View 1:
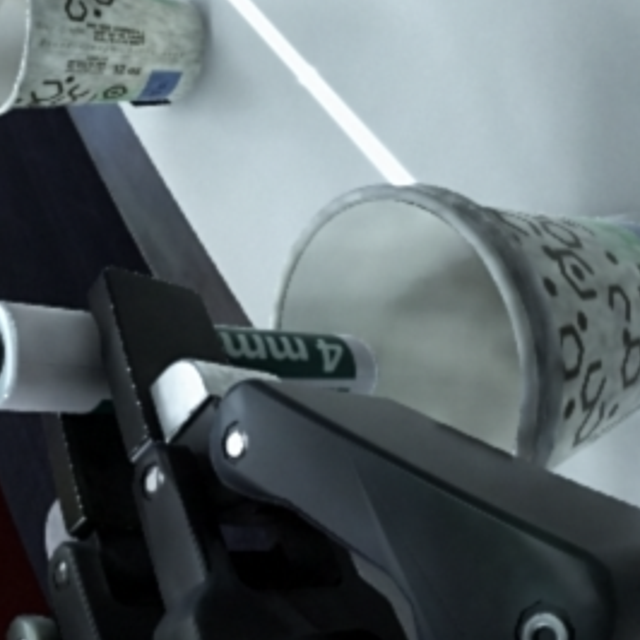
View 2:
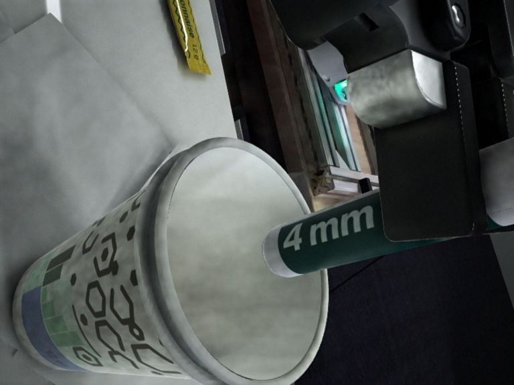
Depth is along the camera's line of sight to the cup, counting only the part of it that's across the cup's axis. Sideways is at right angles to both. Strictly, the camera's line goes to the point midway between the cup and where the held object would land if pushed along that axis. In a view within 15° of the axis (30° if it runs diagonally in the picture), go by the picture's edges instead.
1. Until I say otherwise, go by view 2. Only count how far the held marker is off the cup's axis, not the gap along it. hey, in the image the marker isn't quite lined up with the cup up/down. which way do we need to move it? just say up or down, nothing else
up
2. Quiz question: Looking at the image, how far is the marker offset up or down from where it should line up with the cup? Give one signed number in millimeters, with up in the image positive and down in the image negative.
-1 mm
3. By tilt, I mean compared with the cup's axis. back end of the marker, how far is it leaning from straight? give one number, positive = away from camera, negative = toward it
-12.8°
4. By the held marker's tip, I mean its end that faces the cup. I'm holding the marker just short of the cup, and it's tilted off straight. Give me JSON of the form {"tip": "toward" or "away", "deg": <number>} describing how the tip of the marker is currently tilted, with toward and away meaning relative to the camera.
{"tip": "away", "deg": 12.8}
